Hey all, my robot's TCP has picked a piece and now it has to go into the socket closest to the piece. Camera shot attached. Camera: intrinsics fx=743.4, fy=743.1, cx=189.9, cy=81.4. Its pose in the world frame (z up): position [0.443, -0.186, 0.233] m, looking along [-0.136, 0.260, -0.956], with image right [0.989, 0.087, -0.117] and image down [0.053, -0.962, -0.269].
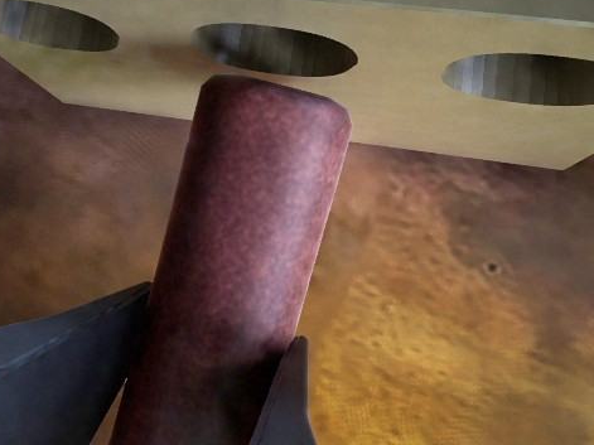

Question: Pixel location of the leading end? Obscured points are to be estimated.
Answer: [281, 85]

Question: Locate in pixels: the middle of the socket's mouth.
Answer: [272, 52]

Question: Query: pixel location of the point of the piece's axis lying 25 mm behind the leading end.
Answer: [251, 200]

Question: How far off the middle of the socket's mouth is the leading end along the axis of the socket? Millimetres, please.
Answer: 6 mm

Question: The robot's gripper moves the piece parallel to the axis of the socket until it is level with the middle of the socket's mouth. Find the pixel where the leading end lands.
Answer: [285, 58]

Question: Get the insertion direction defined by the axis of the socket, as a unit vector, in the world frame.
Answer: [0.09, 1.00, 0.00]

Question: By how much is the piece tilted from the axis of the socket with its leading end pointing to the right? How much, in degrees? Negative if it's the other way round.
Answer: 6

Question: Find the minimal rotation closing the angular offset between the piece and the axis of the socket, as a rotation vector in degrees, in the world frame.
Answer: [-14, 1, 7]

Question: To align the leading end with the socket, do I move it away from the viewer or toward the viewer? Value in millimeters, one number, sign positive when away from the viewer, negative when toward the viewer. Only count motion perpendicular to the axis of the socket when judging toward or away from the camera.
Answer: -3

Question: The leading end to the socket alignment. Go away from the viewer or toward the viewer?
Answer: Toward

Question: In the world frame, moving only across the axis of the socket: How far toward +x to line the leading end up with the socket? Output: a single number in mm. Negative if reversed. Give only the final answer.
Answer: -3

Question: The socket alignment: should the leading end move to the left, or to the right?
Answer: Left

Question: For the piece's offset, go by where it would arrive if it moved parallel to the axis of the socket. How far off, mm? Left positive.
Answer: -3 mm

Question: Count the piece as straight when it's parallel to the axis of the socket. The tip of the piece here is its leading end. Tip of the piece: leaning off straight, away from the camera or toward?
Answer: Toward

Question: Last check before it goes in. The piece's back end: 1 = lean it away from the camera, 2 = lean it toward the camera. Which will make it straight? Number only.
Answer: 2
